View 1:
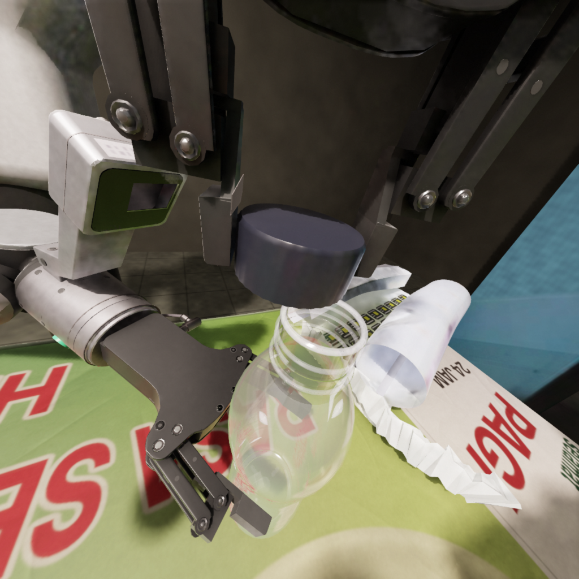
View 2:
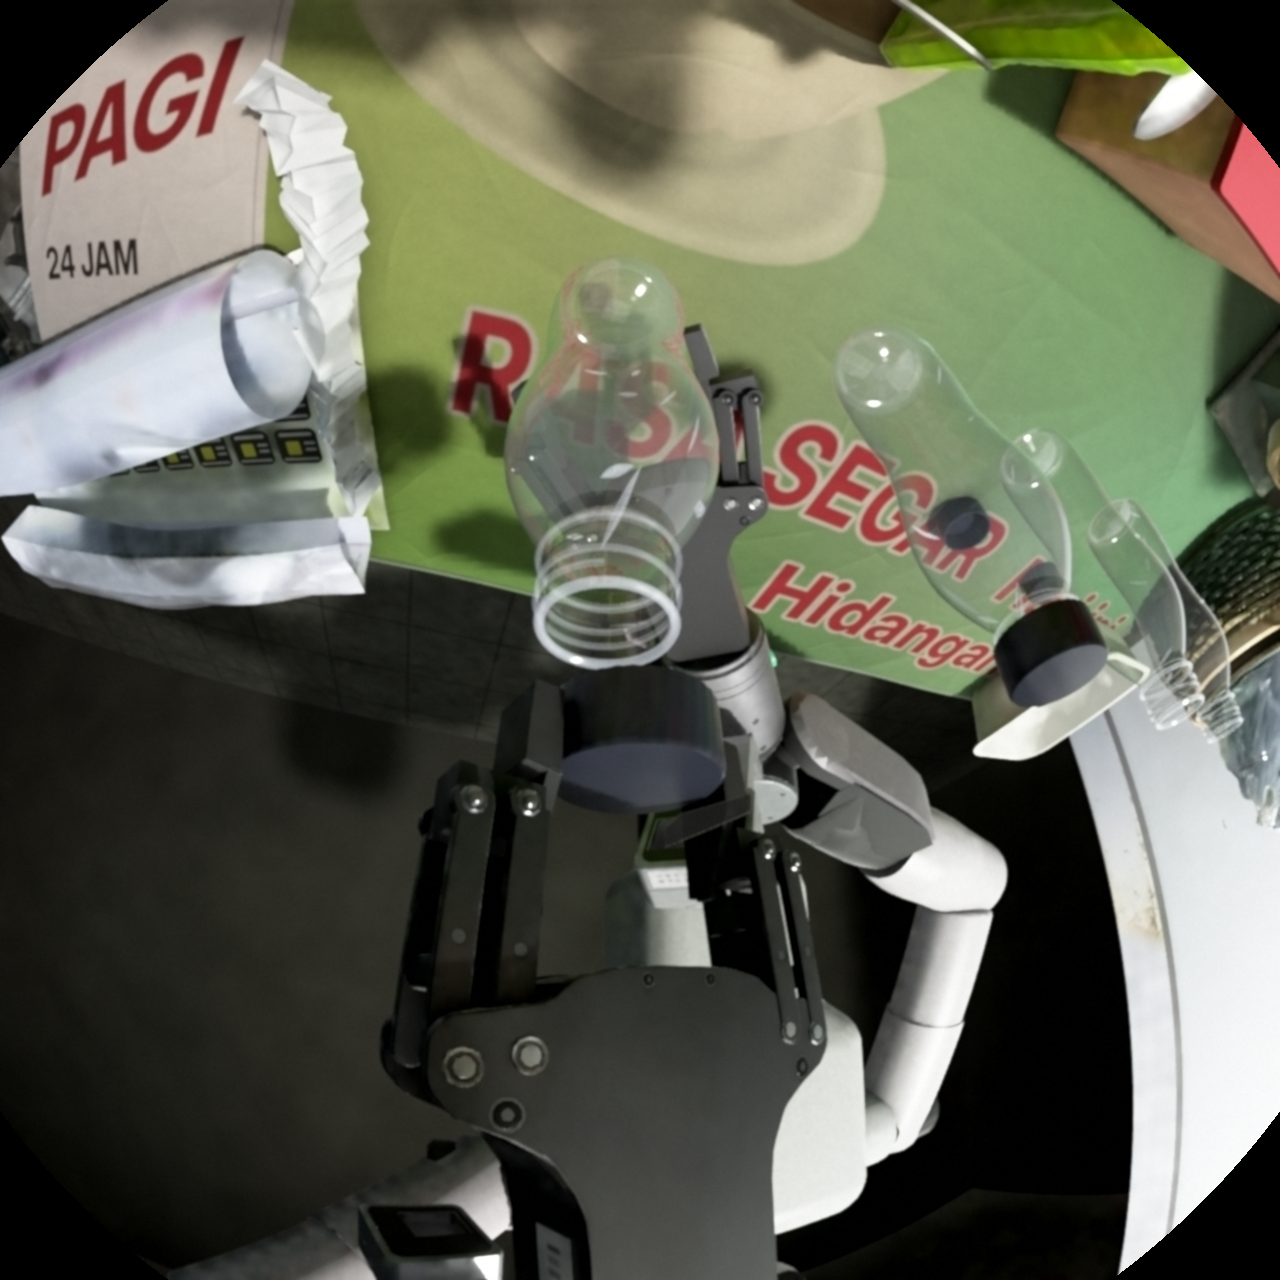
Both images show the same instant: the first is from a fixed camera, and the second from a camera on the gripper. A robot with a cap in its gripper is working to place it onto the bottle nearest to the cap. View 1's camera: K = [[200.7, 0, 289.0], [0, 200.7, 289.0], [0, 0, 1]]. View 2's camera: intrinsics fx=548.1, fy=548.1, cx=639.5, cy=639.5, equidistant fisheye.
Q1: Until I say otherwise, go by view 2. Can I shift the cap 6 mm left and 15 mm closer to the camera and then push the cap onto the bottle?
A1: No. Swing the cap's tail end 3° farther from the camera, pivoting on its leading end. Then make that move, and guide it straight on.
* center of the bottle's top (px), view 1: x=324, y=316
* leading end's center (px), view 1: x=291, y=271
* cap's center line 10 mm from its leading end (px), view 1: x=298, y=245
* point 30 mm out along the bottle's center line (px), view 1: x=353, y=239
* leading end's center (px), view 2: x=633, y=714
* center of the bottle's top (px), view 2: x=606, y=631
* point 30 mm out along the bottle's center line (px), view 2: x=602, y=753
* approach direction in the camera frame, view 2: [-0.01, -0.81, 0.59]
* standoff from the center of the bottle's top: 13 mm
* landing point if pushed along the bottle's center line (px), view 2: x=632, y=668
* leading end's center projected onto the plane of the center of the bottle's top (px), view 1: x=285, y=300
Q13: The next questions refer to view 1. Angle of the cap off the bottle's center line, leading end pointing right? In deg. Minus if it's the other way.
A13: -2
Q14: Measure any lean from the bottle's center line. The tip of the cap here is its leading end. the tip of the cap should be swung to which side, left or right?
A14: right
